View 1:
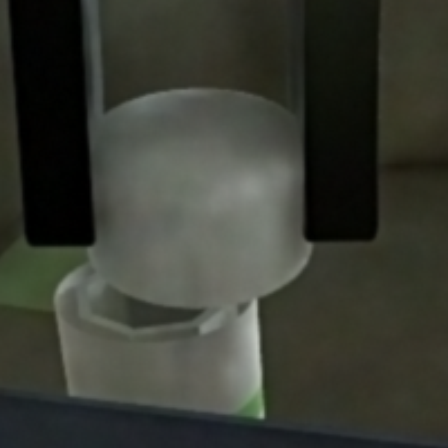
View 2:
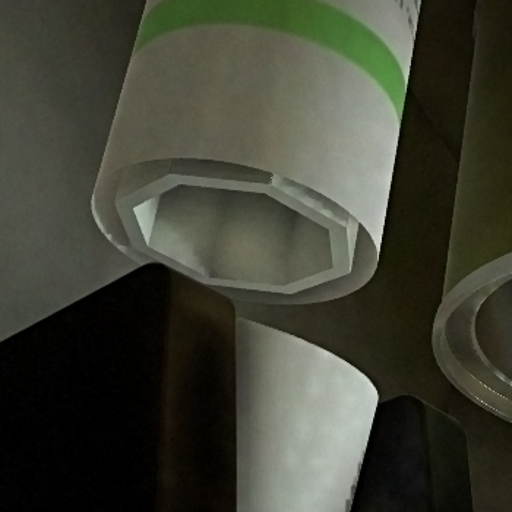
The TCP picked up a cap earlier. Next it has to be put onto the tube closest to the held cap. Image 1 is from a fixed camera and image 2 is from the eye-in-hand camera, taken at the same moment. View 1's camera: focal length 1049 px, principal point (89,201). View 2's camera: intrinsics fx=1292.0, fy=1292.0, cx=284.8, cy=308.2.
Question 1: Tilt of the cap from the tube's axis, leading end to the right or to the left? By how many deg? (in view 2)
Right, 4 deg

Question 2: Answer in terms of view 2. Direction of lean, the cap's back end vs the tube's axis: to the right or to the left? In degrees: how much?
Left, 4 deg

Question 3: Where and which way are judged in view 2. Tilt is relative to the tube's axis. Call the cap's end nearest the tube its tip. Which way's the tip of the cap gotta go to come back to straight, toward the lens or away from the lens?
Away

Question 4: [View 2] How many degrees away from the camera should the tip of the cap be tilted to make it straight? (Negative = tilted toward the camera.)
7°

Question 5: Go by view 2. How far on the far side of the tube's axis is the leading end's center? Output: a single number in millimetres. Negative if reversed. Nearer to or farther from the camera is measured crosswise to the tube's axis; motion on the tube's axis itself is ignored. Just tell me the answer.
+6.2

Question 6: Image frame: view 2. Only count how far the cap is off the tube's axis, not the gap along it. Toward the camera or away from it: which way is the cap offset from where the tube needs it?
Away

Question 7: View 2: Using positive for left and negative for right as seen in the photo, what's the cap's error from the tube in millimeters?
-2.0 mm

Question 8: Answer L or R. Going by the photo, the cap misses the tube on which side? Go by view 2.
R
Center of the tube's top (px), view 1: (154,290)
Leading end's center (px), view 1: (198,243)
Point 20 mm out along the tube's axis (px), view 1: (139,133)
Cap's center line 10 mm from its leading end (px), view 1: (194,166)
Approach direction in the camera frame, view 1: [0.11, 0.90, 0.42]
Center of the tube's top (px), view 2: (234,238)
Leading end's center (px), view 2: (235,359)
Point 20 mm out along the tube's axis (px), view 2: (184,478)
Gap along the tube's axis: 7.6 mm
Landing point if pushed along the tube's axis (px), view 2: (252,276)
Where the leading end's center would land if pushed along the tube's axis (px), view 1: (202,302)

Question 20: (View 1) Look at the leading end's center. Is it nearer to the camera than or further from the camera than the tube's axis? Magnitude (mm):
Nearer, 3.5 mm

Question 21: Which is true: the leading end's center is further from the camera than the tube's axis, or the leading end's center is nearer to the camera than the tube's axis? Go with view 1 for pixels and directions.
Nearer

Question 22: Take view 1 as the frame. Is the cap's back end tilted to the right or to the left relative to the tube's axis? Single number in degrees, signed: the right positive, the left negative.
+1
